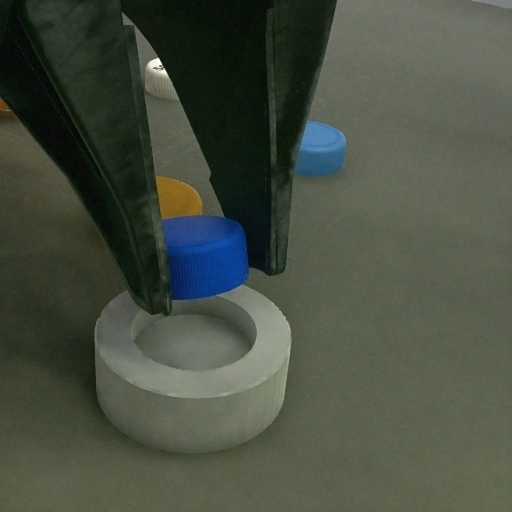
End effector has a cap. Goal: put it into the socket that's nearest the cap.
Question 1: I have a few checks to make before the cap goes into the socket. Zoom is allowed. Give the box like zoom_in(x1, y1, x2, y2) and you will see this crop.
zoom_in(80, 160, 350, 430)
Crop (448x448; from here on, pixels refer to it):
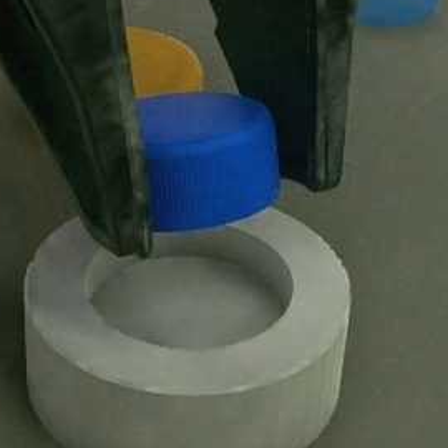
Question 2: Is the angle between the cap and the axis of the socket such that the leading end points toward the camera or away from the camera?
Toward
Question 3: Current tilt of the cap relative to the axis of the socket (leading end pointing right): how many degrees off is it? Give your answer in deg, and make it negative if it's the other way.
8
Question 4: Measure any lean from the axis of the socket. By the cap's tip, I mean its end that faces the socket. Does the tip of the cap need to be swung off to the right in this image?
No.
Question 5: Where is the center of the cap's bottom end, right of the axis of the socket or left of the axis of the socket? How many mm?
1.4 mm left
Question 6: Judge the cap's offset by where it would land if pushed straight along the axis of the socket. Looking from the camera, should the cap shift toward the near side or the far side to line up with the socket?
Near side
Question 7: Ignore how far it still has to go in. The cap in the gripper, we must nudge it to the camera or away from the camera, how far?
To the camera, 2.1 mm.
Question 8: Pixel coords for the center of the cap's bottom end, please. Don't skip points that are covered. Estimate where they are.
[185, 195]
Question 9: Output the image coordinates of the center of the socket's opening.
[189, 280]
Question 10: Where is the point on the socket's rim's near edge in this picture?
[186, 349]
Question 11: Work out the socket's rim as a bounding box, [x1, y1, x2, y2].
[84, 219, 292, 349]
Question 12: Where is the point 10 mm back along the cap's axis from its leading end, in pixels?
[179, 136]
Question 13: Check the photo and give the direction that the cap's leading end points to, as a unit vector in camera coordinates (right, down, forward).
[0.06, 0.94, 0.33]
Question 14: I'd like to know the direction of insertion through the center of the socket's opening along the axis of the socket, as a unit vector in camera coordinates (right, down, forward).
[-0.08, 0.84, 0.54]
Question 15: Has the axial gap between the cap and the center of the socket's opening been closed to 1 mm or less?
No
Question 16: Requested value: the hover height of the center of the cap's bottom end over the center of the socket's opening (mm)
15.8
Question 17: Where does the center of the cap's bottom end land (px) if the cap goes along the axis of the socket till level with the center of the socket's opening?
[181, 272]
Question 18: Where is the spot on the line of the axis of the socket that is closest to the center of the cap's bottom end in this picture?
[193, 203]
